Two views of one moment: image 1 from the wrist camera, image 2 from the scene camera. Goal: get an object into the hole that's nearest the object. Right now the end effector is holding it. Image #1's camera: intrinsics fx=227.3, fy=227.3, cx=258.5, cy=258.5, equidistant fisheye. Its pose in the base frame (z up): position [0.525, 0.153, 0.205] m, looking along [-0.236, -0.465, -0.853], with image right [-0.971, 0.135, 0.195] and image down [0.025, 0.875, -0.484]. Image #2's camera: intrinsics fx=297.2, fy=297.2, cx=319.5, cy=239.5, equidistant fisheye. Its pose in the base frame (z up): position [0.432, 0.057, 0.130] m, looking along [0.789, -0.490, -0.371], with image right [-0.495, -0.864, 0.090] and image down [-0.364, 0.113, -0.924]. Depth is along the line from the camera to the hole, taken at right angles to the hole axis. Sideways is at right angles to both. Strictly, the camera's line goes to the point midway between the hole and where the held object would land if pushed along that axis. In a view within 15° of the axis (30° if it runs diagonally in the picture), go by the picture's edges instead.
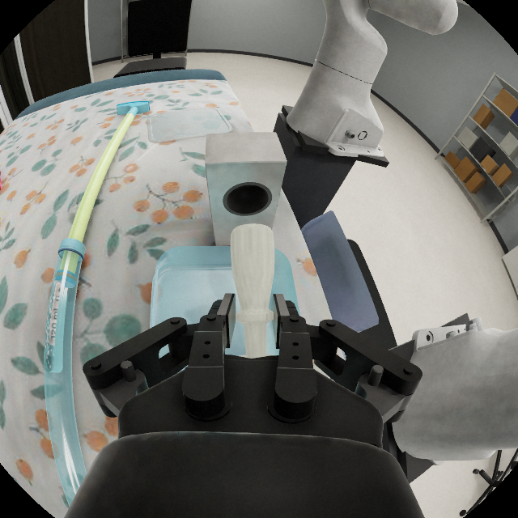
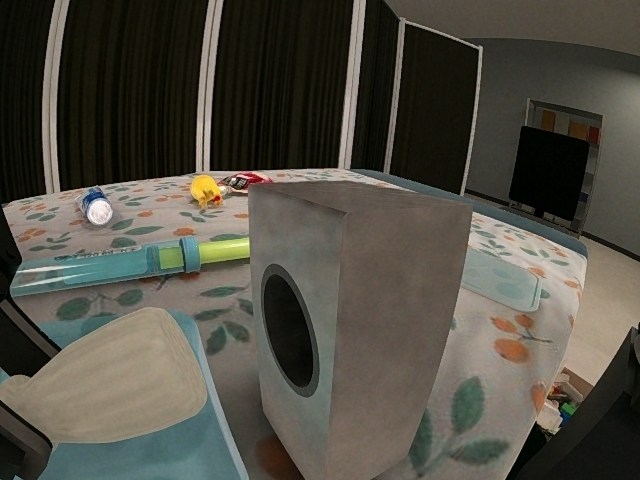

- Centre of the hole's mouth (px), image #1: [247, 200]
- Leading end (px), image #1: [251, 229]
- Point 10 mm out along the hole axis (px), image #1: [249, 209]
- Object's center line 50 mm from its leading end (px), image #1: [254, 300]
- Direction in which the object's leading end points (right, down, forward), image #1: [-0.04, -0.98, 0.18]
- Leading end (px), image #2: [184, 355]
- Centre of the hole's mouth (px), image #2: [284, 332]
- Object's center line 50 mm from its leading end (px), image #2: [50, 408]
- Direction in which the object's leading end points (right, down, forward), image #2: [0.86, -0.38, 0.33]
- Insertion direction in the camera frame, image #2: [0.86, -0.11, 0.49]
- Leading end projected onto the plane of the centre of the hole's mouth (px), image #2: [284, 333]
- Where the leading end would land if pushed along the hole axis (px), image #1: [247, 200]

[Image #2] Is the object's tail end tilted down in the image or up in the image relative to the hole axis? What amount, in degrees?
Down, 12 degrees

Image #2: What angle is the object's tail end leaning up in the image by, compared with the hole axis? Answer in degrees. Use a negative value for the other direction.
-12

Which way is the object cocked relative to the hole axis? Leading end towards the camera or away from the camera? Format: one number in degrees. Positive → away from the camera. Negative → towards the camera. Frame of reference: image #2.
-14

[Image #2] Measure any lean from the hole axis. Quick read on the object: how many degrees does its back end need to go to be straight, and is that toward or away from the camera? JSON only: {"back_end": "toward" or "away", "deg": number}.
{"back_end": "toward", "deg": 14}

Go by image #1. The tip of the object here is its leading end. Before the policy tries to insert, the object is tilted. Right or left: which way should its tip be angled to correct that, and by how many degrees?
Left, 6 degrees

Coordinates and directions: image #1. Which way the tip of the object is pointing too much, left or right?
It points too much to the right.
